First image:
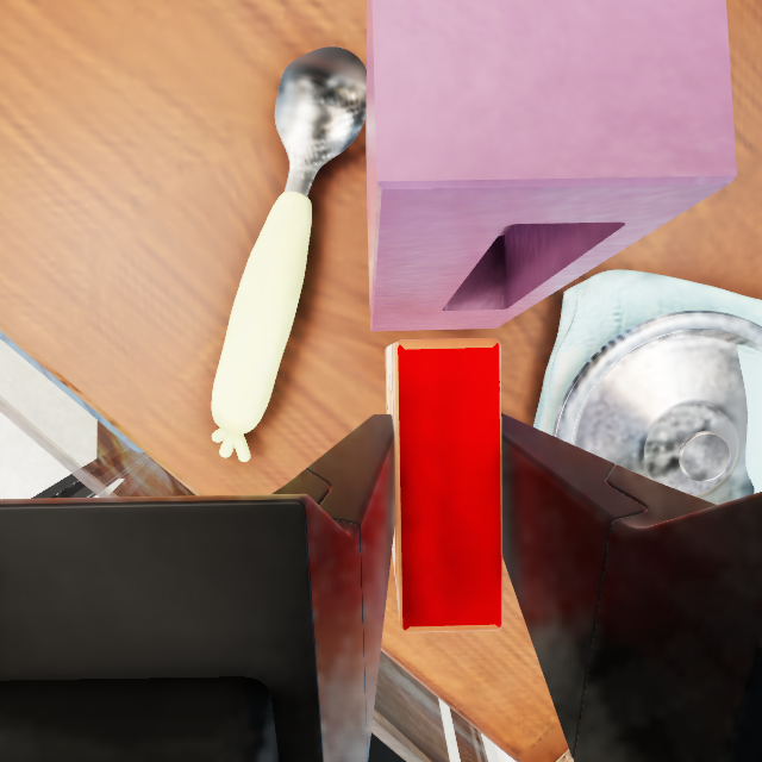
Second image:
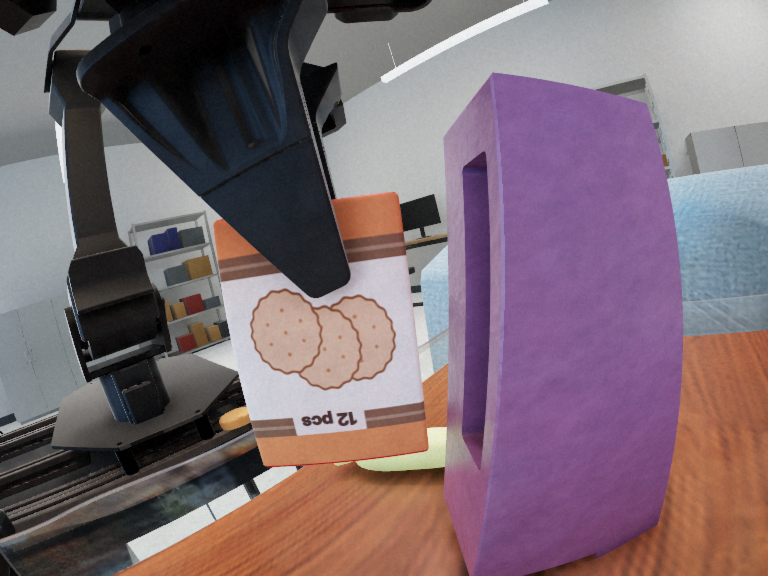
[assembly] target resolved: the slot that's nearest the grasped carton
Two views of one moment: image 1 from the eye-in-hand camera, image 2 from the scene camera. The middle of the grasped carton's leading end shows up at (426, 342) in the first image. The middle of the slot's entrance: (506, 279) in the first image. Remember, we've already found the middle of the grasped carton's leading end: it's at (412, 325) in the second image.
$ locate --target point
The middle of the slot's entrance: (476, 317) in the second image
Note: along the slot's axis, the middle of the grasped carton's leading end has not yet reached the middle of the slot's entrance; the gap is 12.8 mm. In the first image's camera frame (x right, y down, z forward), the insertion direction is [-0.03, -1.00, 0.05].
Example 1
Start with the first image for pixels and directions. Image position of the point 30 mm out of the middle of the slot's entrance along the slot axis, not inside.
(512, 417)
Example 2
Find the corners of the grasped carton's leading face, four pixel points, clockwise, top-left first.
(385, 346), (394, 339), (502, 337), (444, 344)
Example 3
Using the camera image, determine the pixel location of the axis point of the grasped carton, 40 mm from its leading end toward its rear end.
(429, 517)
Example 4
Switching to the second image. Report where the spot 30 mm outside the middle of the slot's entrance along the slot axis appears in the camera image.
(345, 324)
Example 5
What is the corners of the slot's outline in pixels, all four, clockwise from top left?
(462, 167), (485, 149), (480, 472), (461, 435)
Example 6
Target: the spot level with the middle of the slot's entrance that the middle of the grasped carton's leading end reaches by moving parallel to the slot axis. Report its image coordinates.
(457, 323)
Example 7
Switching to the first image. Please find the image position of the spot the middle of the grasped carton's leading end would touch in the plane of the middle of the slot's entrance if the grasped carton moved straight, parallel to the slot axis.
(425, 286)
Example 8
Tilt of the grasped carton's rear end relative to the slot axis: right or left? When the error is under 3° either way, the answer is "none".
none
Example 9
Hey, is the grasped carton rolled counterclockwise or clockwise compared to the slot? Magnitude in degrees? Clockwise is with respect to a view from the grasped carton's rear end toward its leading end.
Counterclockwise, 1°
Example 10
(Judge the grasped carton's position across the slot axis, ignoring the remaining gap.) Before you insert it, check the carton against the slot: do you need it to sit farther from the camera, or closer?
Closer
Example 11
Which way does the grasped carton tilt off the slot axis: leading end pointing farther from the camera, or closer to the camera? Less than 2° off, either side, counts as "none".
Closer
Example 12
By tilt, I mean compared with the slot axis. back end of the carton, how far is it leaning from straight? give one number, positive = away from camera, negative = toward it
+6°
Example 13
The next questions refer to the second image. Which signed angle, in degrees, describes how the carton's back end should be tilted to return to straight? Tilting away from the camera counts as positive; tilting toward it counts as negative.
-2°
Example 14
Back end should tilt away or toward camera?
toward
